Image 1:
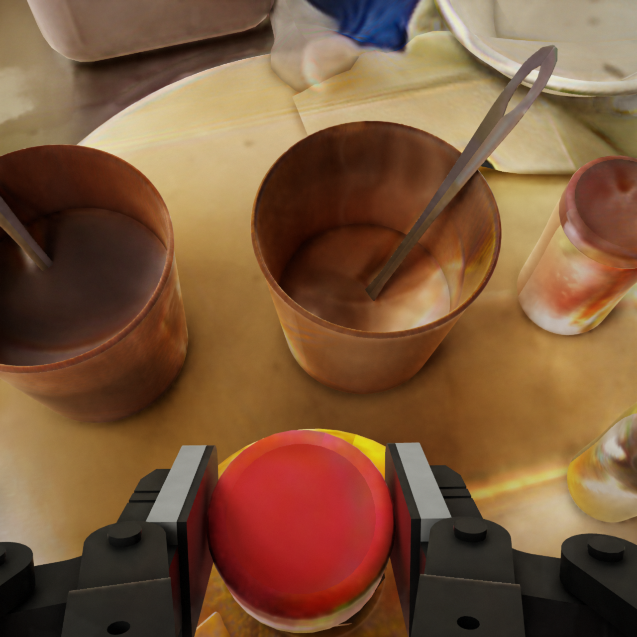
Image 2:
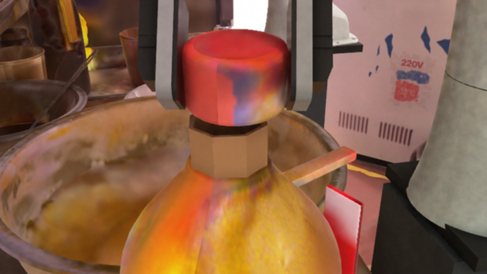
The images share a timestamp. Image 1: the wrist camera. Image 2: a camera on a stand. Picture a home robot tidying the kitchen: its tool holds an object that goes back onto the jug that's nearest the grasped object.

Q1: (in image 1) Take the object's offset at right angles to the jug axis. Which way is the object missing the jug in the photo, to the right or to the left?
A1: It's missing it to the left.
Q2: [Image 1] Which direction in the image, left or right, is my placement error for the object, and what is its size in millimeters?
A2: Left, 3.4 mm
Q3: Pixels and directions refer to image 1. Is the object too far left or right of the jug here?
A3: left
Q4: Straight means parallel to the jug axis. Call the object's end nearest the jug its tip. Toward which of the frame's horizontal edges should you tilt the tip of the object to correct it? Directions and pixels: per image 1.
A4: Toward the top edge
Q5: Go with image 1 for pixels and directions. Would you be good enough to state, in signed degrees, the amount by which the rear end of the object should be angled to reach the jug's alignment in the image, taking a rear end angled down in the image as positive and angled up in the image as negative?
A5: +5.6°
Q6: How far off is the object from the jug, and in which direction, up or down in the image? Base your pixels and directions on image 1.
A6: 2.2 mm up
